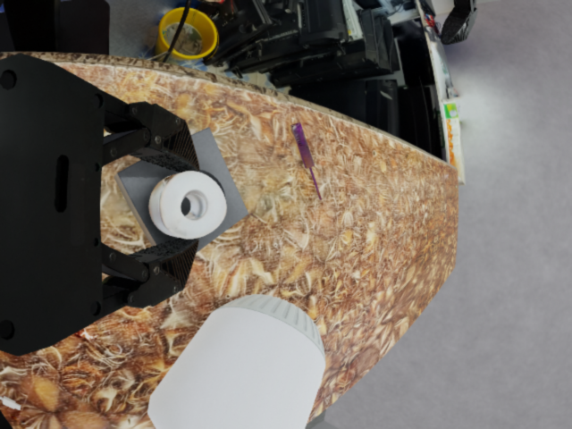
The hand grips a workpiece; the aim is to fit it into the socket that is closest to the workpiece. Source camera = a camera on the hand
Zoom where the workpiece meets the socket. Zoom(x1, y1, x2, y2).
zoom(120, 120, 270, 270)
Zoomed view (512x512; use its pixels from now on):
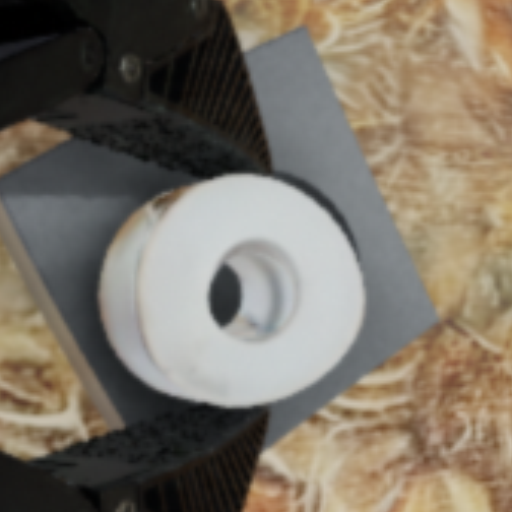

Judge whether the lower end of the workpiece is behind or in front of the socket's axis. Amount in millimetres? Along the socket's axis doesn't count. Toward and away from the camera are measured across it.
18.8 mm in front

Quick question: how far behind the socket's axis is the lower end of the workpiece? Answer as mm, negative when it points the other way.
-18.8

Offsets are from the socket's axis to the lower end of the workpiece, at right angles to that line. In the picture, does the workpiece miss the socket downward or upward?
It misses downward in the picture.

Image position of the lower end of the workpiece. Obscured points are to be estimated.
(207, 296)

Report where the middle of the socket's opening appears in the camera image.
(269, 273)

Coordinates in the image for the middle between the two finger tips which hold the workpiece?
(255, 292)

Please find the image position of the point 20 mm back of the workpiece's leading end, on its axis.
(237, 296)

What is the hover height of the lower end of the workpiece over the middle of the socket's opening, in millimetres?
4.0

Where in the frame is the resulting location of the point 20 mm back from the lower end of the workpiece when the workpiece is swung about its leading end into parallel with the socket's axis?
(237, 296)

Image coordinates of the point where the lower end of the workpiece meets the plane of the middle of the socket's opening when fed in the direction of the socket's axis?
(201, 295)
